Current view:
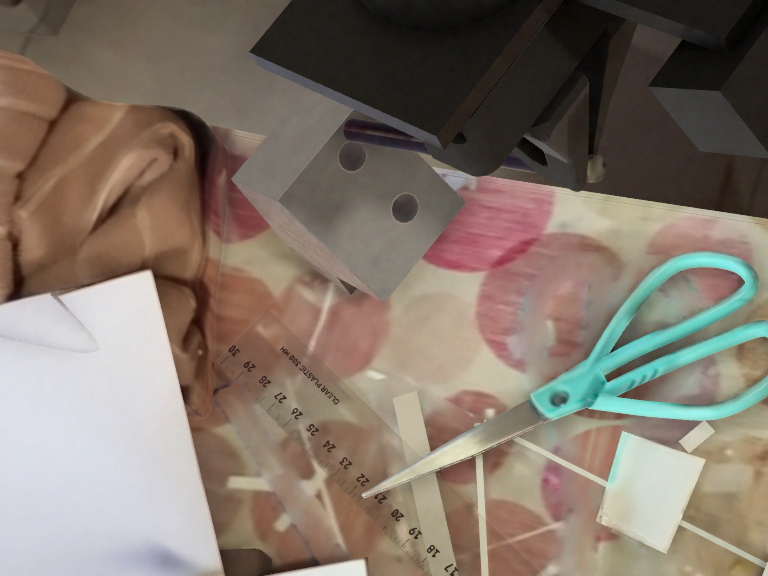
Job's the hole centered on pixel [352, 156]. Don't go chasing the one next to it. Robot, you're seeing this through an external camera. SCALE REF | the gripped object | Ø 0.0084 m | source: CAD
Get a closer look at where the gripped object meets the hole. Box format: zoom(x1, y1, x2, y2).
zoom(290, 50, 420, 180)
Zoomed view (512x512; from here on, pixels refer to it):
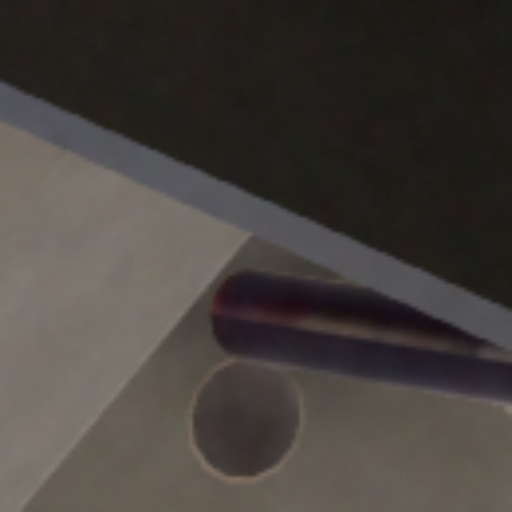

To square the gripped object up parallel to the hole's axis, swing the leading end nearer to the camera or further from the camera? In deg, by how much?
3° further

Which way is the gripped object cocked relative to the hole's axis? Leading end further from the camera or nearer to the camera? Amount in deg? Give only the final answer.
3° nearer

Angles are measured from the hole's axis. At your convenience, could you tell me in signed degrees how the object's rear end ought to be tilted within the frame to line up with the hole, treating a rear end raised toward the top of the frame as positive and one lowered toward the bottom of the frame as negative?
-6°

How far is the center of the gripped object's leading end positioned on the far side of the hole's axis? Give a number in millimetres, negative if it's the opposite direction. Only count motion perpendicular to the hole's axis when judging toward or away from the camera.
-6.4

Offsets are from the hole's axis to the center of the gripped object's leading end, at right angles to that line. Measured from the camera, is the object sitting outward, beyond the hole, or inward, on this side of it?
Inward

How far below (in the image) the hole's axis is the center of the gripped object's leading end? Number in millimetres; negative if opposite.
-8.8

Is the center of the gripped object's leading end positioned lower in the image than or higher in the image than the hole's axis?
higher

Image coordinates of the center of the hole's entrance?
[246, 418]

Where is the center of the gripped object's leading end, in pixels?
[246, 314]

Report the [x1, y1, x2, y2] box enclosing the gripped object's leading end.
[207, 268, 285, 359]

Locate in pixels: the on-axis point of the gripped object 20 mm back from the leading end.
[366, 333]

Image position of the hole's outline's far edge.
[295, 437]

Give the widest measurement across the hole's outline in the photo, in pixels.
120

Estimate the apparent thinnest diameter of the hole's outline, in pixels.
105

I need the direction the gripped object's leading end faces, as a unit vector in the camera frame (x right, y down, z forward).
[-0.54, -0.16, 0.83]

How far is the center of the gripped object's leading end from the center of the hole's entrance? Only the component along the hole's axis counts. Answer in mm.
4.8 mm

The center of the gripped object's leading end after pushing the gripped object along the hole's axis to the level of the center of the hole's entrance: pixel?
[223, 305]

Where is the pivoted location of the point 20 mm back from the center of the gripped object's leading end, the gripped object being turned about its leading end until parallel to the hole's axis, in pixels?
[347, 351]
